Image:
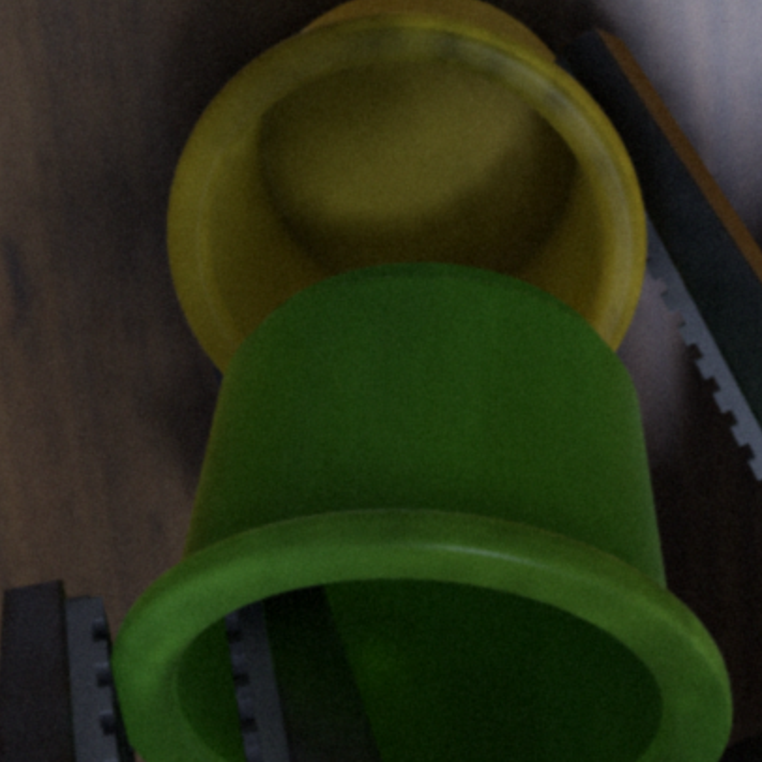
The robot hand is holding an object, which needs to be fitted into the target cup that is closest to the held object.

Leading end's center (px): [428, 389]
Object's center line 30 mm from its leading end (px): [417, 675]
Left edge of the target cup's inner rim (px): [204, 234]
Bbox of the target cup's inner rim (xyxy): [208, 64, 600, 424]
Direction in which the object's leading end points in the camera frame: [0.07, -0.65, 0.75]
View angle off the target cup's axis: 24.5°
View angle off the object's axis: 51.3°
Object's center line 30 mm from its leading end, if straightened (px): [418, 574]
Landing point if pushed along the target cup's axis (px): [436, 252]
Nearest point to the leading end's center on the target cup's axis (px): [388, 386]
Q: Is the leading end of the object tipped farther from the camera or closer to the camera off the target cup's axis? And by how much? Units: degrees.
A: Closer, 22.3°
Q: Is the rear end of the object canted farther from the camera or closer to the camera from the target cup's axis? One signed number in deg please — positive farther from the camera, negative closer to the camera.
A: 22.3
